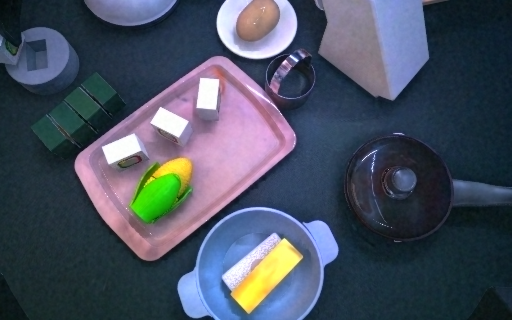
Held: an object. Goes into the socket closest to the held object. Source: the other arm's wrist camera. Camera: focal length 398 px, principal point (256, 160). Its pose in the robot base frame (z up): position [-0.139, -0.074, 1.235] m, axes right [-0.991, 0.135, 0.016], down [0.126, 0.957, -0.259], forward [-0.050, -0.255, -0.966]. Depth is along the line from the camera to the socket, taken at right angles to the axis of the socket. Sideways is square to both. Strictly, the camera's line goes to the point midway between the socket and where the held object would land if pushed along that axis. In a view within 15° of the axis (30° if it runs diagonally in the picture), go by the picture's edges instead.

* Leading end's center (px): (11, 49)
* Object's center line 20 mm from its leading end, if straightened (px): (0, 39)
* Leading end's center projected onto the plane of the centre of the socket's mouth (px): (15, 52)
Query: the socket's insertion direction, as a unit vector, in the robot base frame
[0.00, 0.00, -1.00]
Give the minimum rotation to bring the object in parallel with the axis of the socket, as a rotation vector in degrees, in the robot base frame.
[3, 5, 0]
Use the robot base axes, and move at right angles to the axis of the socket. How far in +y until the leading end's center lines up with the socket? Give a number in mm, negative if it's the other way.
6.0
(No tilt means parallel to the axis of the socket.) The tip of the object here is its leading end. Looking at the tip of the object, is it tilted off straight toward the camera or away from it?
Away
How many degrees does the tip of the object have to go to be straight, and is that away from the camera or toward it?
5.3°, toward the camera
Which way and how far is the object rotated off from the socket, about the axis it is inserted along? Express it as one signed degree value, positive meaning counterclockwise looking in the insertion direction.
-19.0°
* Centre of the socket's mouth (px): (36, 55)
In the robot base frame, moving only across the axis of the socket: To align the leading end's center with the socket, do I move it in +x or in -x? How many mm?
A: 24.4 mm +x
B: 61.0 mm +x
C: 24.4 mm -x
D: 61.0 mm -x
C
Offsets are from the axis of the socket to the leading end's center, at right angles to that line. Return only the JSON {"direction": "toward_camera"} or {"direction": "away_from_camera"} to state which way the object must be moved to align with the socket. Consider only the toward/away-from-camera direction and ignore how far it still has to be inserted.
{"direction": "toward_camera"}
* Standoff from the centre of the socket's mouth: 7.3 mm
